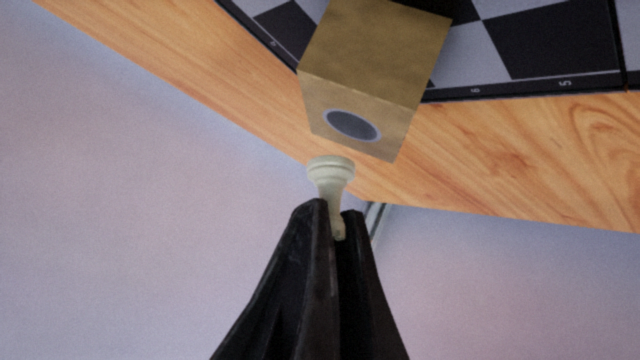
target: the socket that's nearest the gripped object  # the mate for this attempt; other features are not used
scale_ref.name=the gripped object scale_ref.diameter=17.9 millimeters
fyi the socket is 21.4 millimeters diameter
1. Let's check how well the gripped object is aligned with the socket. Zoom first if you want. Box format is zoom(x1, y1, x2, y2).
zoom(240, 60, 420, 240)
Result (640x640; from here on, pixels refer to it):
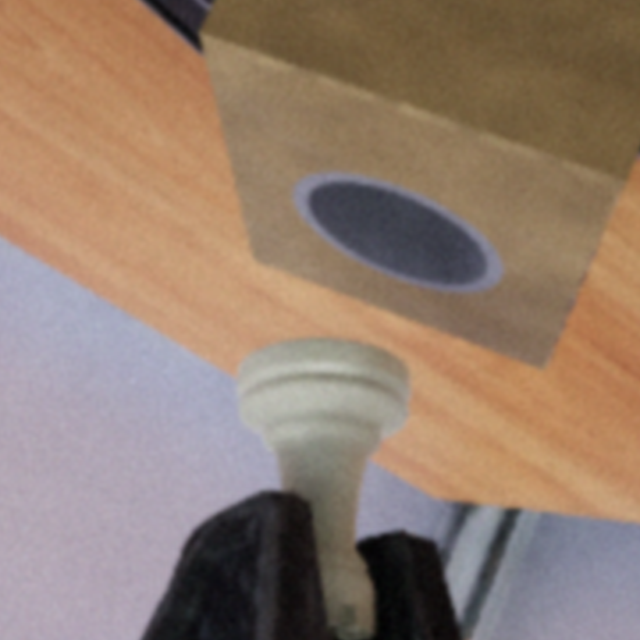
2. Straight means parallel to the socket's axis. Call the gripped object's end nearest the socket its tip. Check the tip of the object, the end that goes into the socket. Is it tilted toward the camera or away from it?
Away from it
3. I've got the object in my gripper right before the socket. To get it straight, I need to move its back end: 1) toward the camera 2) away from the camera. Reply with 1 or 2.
2
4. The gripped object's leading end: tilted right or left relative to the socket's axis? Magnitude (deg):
20° left
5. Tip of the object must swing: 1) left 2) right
2
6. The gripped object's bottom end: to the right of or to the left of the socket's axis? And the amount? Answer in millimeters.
1.2 mm left
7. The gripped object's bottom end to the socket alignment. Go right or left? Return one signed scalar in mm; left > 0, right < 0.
-1.2
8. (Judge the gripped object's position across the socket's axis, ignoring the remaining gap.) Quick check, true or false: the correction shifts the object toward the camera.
False
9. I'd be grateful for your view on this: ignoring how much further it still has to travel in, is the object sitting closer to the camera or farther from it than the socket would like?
closer
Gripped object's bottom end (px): (324,371)
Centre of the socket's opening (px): (396,235)
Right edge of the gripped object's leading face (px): (409,379)
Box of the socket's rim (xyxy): [308, 181, 487, 284]
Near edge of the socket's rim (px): (412,199)
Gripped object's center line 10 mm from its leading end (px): (321,463)
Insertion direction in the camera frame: [0.40, -0.89, 0.21]
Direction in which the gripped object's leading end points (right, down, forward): [0.04, -0.94, 0.34]
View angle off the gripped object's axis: 68°
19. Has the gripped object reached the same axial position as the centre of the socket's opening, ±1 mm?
No
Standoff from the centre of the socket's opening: 19.2 mm
